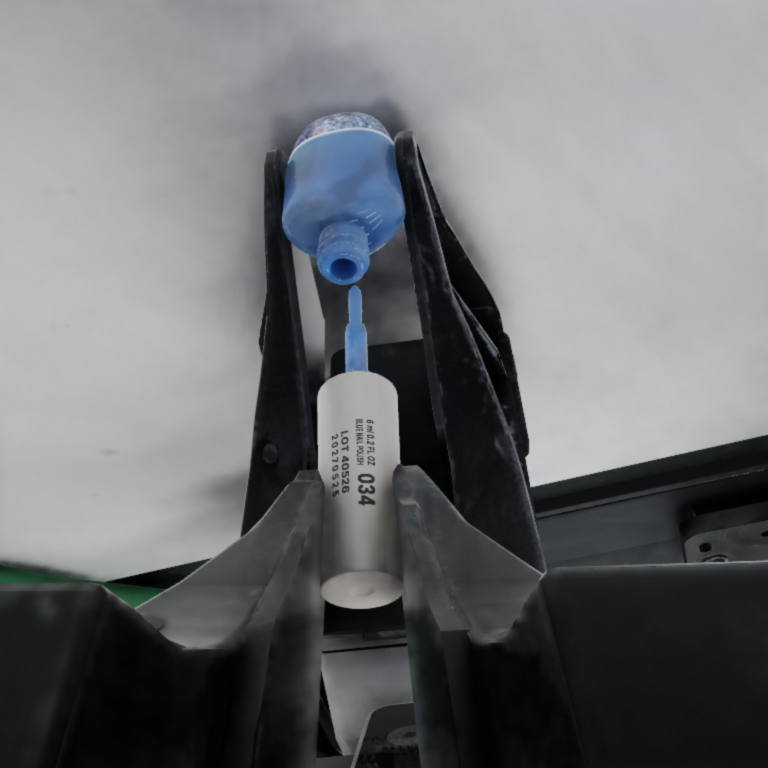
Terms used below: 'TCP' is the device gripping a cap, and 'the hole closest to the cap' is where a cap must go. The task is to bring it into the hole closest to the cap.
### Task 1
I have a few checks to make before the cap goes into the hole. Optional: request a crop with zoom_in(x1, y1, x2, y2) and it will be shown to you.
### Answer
zoom_in(280, 230, 440, 390)
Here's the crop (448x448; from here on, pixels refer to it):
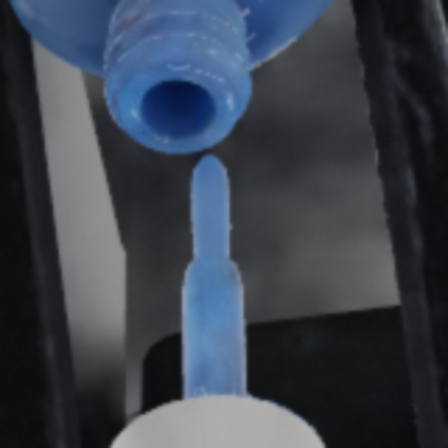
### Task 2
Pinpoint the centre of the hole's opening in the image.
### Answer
(177, 109)
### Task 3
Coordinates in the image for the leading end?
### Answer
(209, 161)
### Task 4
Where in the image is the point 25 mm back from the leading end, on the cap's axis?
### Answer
(214, 377)
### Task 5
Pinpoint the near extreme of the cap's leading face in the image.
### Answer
(209, 148)
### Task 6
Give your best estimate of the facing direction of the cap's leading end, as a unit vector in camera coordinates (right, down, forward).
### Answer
[-0.04, -0.75, 0.66]
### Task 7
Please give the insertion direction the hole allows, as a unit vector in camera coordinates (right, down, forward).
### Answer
[-0.04, -0.77, 0.64]
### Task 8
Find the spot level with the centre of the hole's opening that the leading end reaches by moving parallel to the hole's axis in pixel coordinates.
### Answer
(208, 126)
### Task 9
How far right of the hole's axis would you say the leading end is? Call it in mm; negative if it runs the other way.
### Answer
3
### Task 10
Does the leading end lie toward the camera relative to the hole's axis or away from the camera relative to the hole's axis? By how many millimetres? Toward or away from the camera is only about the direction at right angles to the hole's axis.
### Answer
away, 2 mm
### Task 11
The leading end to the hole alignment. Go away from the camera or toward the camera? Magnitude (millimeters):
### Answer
toward, 2 mm
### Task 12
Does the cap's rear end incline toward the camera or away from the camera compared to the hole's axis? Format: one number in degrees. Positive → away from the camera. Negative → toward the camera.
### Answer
-1.6
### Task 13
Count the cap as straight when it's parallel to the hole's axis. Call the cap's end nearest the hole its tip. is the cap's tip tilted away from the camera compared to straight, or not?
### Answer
yes
